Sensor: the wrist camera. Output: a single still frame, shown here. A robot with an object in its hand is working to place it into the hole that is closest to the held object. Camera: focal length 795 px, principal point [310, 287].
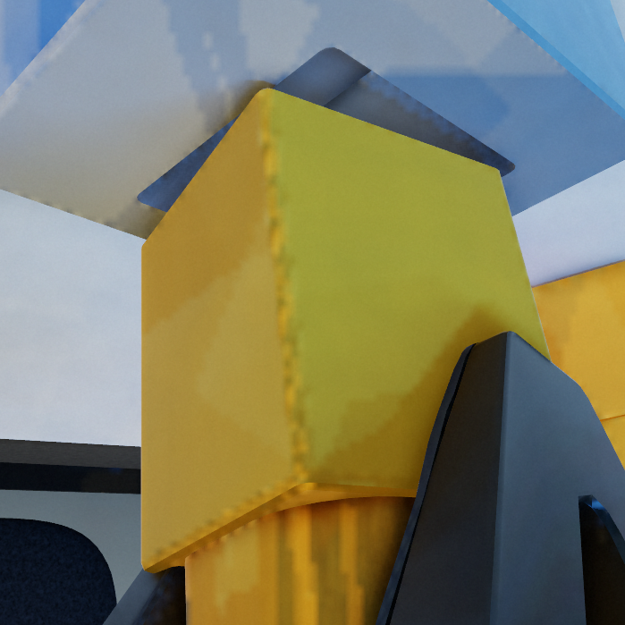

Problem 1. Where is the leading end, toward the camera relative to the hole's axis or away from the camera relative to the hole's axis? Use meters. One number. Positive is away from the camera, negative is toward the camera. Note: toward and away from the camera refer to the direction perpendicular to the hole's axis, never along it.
0.0015
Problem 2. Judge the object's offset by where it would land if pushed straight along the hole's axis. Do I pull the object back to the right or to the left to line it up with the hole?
right
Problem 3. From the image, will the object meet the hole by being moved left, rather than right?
No
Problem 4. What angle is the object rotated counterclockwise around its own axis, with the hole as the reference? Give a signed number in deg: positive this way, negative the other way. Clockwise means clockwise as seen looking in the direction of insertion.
12
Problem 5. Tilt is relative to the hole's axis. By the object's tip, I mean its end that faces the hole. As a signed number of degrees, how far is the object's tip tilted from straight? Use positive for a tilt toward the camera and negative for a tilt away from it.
-3°
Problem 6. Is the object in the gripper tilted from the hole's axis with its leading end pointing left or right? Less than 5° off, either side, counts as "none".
none
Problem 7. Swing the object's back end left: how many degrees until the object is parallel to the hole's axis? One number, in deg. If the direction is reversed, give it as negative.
1
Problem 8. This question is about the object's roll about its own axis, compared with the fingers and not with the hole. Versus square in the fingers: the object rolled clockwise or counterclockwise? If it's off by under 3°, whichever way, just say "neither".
Counterclockwise
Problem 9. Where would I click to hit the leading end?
[314, 209]
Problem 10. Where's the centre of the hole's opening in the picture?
[327, 183]
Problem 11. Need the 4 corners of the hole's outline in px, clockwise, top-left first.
[132, 199], [329, 43], [519, 167], [325, 272]
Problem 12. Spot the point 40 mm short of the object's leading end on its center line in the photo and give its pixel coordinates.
[360, 568]
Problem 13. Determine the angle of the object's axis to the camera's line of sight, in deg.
55°
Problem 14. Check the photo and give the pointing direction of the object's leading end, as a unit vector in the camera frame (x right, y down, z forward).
[-0.10, -0.87, 0.49]
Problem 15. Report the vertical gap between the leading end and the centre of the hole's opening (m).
0.0024 m
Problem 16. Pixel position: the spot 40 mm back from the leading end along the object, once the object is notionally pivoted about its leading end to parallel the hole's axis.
[354, 572]
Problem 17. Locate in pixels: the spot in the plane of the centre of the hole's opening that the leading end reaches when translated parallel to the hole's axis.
[312, 192]
